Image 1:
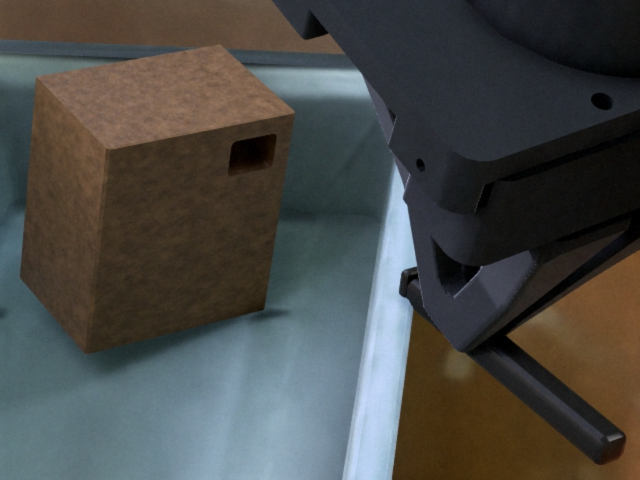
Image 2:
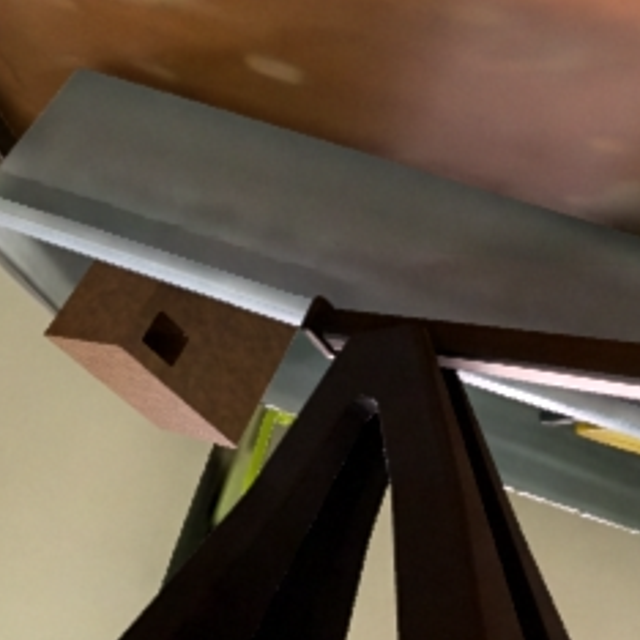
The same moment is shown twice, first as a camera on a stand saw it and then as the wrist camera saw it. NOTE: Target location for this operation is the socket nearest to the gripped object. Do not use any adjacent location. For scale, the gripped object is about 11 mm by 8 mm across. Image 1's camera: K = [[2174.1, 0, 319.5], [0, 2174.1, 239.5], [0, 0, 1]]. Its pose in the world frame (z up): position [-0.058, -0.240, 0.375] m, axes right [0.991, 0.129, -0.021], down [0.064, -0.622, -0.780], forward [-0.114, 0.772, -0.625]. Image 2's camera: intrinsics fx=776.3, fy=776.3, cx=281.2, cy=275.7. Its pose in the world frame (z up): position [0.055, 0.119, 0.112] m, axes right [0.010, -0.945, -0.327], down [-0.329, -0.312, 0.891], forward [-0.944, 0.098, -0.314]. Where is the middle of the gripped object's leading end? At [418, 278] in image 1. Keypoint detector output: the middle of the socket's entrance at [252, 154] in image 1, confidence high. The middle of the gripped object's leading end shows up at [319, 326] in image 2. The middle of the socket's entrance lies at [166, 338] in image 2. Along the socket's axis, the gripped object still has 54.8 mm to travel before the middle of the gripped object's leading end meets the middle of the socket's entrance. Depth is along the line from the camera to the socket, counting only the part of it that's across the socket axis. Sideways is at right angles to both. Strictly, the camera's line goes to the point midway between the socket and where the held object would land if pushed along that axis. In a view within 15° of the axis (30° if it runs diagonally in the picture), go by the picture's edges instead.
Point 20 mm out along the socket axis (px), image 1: [298, 198]
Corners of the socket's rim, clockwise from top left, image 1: [232, 142], [277, 132], [272, 167], [227, 176]
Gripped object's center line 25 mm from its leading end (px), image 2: [427, 341]
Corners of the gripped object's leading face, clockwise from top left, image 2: [314, 293], [342, 325], [325, 359], [295, 327]
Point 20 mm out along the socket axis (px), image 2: [220, 346]
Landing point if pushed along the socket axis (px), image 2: [147, 310]
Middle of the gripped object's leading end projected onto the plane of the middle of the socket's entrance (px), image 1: [284, 155]
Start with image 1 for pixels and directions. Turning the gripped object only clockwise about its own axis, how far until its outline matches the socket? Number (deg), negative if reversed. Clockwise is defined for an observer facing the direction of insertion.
1
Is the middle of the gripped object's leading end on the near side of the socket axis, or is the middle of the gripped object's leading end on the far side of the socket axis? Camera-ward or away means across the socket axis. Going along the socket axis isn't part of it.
Far side
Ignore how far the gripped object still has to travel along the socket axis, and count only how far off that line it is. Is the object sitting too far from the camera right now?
Yes
